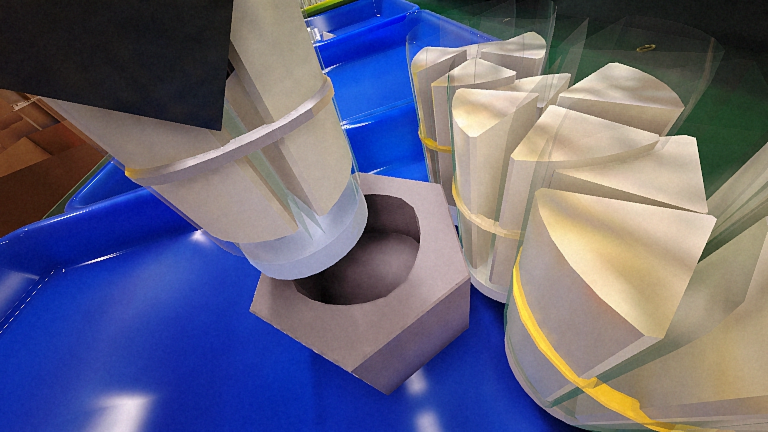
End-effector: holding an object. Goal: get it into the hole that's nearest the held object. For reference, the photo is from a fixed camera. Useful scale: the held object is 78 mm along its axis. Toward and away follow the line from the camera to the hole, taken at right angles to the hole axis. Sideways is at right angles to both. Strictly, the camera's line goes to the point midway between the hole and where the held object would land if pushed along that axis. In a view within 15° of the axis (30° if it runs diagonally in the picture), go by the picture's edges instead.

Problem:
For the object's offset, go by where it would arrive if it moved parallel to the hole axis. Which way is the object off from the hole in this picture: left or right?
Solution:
left
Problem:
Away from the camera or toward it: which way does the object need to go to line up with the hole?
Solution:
toward
